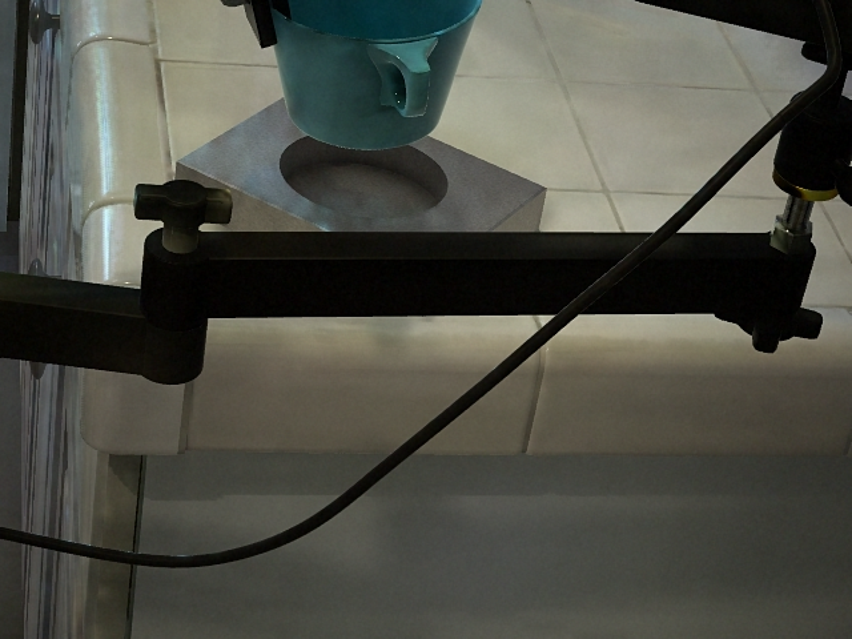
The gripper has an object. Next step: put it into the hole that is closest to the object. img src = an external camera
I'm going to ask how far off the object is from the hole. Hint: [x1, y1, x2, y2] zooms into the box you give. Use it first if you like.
[140, 0, 530, 390]
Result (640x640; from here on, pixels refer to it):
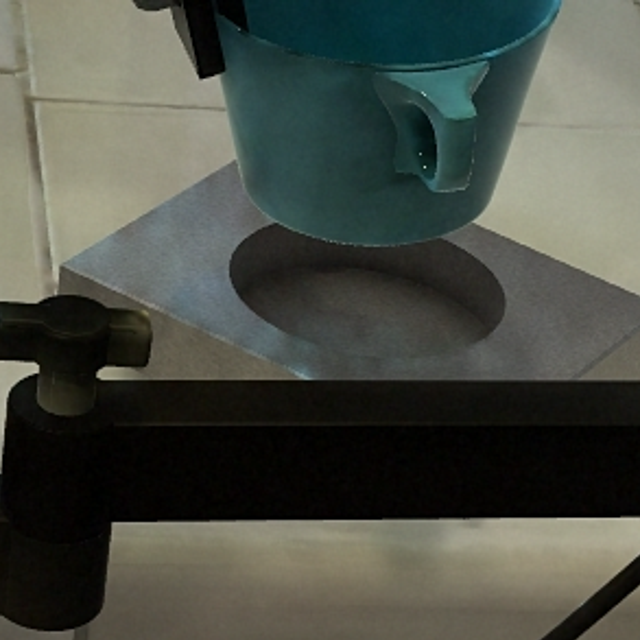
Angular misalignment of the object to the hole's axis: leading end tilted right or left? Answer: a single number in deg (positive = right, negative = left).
5
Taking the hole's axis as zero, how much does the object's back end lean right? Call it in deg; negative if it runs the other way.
-5
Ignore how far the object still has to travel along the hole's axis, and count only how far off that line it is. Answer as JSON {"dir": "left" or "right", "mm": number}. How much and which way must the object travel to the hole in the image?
{"dir": "right", "mm": 4.1}
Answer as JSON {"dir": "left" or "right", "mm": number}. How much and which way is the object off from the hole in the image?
{"dir": "left", "mm": 4.1}
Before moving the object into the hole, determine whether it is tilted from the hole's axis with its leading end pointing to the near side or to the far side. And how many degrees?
1° to the far side
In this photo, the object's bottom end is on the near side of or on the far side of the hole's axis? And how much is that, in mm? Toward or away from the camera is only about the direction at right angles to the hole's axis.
11.8 mm to the near side
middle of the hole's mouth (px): (368, 284)
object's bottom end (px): (367, 187)
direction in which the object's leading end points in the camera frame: [-0.06, 0.81, 0.58]
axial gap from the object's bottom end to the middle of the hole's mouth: 37.4 mm
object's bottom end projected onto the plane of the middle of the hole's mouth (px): (350, 303)
